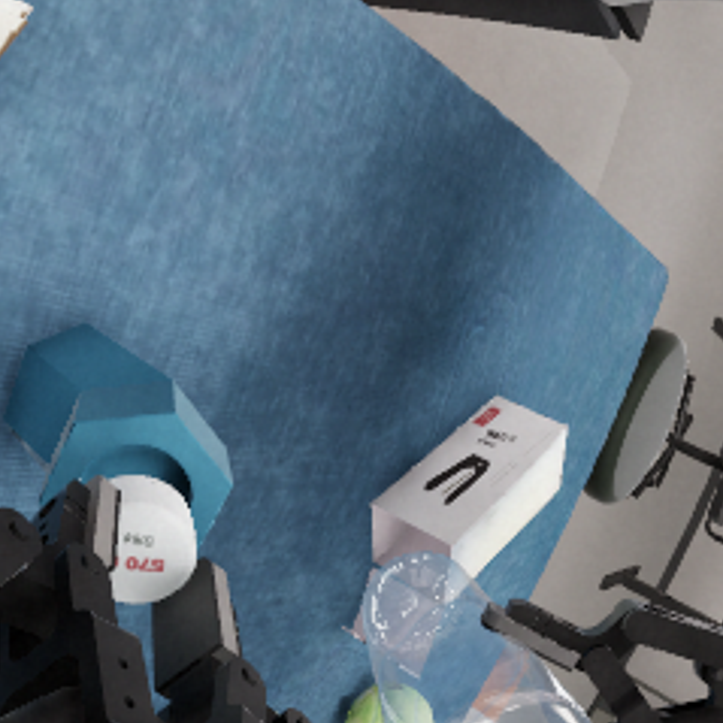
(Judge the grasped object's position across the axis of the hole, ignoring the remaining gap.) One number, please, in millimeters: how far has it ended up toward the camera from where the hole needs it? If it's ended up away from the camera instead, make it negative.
+2 mm

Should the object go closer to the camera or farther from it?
Farther
